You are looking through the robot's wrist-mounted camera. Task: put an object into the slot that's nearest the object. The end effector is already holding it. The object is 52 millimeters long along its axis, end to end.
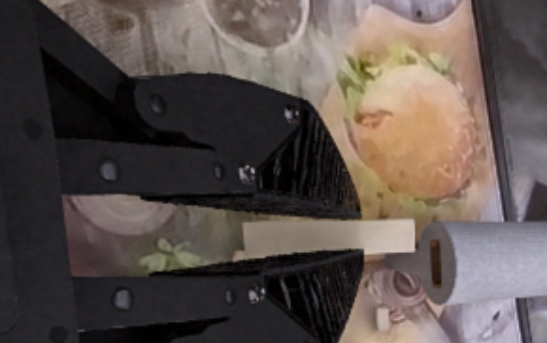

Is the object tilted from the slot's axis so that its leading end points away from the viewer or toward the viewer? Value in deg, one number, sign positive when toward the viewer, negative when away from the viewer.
17.3

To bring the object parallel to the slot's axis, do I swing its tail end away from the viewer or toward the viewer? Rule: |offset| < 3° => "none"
toward
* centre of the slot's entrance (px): [435, 263]
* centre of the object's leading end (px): [414, 235]
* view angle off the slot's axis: 63.4°
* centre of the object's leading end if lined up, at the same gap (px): [419, 264]
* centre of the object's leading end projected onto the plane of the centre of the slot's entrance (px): [431, 235]
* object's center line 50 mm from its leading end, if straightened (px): [253, 237]
